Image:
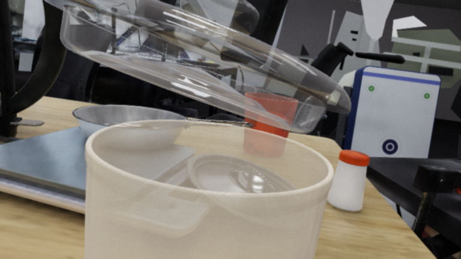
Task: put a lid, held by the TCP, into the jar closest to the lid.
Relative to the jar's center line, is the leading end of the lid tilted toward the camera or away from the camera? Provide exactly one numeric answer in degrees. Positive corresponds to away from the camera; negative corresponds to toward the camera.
-5

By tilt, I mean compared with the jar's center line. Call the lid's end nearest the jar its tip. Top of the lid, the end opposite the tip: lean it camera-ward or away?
Camera-ward

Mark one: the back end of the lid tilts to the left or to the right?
right

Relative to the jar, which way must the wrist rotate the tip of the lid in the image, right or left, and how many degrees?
Right, 13 degrees

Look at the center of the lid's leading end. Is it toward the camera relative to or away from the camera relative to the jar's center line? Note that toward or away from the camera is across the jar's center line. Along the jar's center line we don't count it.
Toward

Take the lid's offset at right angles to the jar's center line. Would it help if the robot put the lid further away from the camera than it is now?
Yes
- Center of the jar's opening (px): (213, 145)
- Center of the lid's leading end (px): (191, 92)
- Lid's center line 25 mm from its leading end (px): (218, 15)
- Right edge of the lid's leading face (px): (303, 133)
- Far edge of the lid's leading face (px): (194, 90)
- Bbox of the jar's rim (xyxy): [93, 120, 329, 192]
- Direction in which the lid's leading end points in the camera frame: [-0.34, 0.93, 0.10]
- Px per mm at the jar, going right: 2.7
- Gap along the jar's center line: 2.1 cm
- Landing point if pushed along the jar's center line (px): (185, 155)
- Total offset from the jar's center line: 1.9 cm
